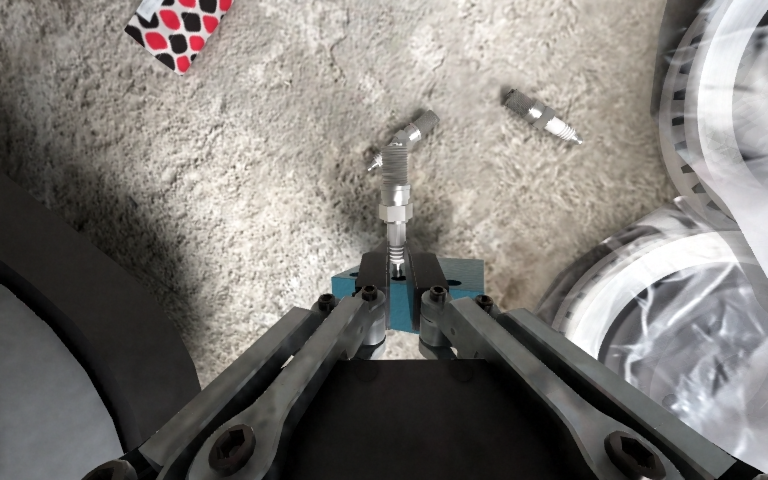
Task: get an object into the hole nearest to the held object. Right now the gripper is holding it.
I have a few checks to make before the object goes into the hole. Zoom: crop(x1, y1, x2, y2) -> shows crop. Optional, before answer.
crop(340, 210, 440, 310)
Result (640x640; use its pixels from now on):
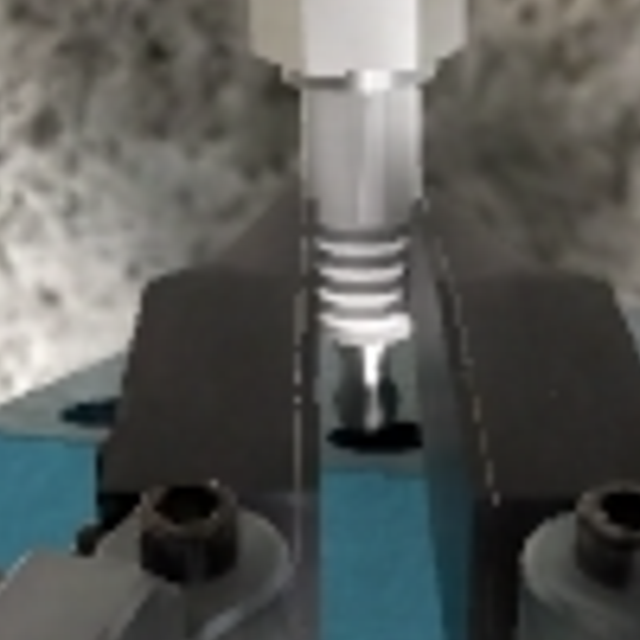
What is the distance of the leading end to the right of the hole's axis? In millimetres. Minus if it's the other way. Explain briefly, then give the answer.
Leading end at (367, 416), hole at (384, 436)
Gap along the axis ≈ 2.0 mm
Pushed straight in, it lands at (368, 436)
Its miss has a component of 16.7 px to the left
Scale that way ≈ 10.44 px/mm
Offset = 16.7 / 10.44 = 1.6 mm
Answer: -1.6
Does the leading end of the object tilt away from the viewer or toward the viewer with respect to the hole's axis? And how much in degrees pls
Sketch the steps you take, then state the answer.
If it were straight, the object would be seen about 75° from end-on
It's seen about 62° from end-on
Its back end leans 75 - 62 = 13° toward the viewer, so its leading end points away from the viewer
Answer: 13° away
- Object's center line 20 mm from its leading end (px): (362, 221)
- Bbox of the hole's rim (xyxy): [326, 420, 442, 453]
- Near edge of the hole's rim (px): (385, 453)
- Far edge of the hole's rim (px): (384, 420)
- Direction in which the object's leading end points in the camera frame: [0.04, 0.94, 0.33]
